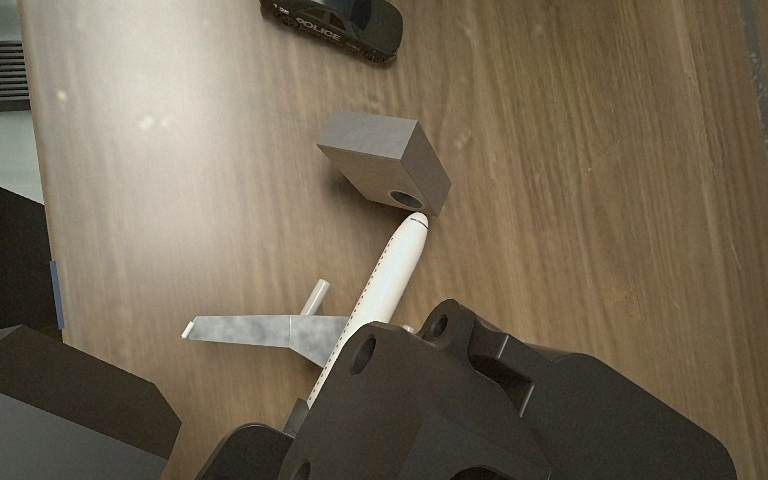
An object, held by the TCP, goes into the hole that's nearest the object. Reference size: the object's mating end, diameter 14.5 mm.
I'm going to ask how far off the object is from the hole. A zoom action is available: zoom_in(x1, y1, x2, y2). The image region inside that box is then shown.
zoom_in(350, 150, 500, 300)
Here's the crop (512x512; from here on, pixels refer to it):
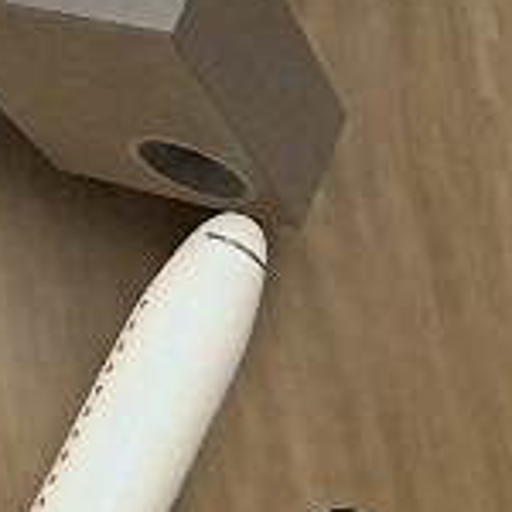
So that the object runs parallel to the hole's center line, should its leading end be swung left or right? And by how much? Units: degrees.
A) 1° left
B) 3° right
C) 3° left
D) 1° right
C
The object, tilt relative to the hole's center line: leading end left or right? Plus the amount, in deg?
3° right
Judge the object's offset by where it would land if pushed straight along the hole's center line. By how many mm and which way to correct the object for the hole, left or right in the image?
9.2 mm left
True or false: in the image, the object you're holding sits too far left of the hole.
False
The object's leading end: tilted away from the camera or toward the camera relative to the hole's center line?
away
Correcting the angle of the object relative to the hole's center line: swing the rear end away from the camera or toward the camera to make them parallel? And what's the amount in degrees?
5° away
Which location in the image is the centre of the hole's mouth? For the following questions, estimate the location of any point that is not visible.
(191, 170)
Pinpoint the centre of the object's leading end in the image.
(246, 216)
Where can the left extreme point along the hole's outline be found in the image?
(136, 147)
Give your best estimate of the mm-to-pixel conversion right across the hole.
7.4
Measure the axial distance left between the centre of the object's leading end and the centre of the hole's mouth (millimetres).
3.6
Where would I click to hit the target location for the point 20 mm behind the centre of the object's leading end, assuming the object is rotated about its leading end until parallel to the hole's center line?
(189, 352)
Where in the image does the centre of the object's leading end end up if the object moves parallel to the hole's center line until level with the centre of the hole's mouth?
(256, 193)
